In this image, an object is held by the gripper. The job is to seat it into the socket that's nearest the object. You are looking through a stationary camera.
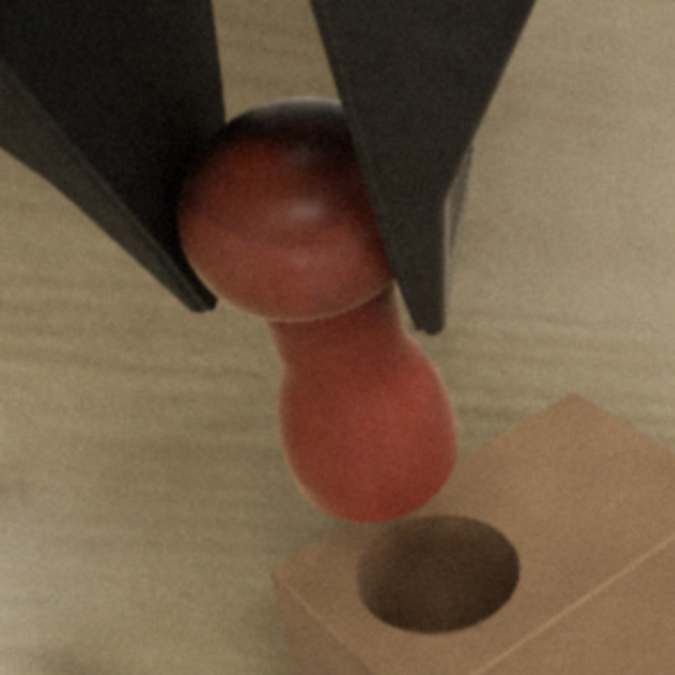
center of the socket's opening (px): (437, 571)
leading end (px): (376, 454)
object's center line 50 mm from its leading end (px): (295, 189)
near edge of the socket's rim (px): (447, 632)
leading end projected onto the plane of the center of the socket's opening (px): (393, 563)
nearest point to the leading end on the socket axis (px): (423, 461)
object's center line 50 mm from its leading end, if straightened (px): (324, 126)

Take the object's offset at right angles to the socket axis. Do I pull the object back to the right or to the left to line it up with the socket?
right

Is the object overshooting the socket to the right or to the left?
left

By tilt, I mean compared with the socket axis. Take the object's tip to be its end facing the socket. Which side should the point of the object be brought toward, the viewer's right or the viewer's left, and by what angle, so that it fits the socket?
The viewer's left, 5°

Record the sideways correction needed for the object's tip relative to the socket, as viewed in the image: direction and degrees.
Left, 5°

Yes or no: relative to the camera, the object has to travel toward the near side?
Yes

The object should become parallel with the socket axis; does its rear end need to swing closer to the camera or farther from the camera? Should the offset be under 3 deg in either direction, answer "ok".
farther

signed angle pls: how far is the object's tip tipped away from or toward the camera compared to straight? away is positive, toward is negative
+14°
